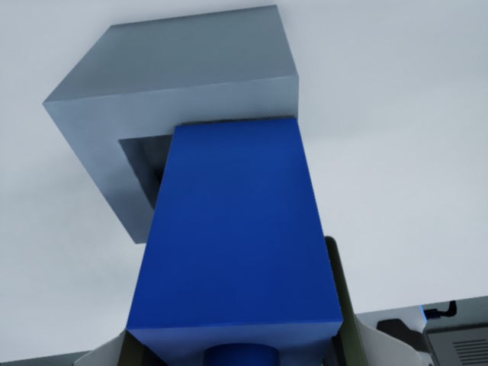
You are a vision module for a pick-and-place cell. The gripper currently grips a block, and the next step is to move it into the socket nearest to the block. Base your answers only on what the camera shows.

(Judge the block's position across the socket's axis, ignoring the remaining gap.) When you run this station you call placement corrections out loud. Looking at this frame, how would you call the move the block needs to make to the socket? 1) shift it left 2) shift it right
1
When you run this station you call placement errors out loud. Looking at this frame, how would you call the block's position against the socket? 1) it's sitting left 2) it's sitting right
2
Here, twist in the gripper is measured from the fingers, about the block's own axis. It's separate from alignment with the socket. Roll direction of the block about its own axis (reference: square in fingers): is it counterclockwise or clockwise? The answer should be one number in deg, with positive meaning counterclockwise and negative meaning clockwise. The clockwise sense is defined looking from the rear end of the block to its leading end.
-1
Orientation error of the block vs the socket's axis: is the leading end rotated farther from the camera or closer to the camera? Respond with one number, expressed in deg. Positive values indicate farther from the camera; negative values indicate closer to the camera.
-1
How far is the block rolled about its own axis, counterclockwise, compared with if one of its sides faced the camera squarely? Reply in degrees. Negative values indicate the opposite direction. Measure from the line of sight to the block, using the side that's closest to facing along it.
5
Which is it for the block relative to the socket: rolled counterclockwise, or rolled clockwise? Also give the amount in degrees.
Clockwise, 2 deg
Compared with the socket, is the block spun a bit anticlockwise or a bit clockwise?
clockwise
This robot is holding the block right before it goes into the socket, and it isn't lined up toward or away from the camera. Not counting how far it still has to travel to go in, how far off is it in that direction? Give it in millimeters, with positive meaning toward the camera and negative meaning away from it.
+12.6 mm
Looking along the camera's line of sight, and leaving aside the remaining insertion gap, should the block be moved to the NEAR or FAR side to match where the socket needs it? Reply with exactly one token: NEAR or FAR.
FAR
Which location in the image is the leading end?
(240, 165)
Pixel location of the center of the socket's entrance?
(196, 180)
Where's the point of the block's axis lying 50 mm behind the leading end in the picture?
(240, 280)
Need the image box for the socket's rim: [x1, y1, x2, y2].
[116, 126, 257, 219]
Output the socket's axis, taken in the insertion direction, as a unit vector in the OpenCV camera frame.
[-0.01, -0.71, 0.70]
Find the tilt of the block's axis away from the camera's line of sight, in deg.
43 deg
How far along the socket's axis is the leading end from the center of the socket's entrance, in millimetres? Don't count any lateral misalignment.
1.9 mm
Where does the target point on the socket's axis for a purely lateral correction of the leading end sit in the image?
(195, 183)
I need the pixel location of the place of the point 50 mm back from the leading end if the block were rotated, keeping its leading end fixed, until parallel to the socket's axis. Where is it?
(241, 278)
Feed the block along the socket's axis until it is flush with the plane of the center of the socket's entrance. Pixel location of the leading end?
(240, 162)
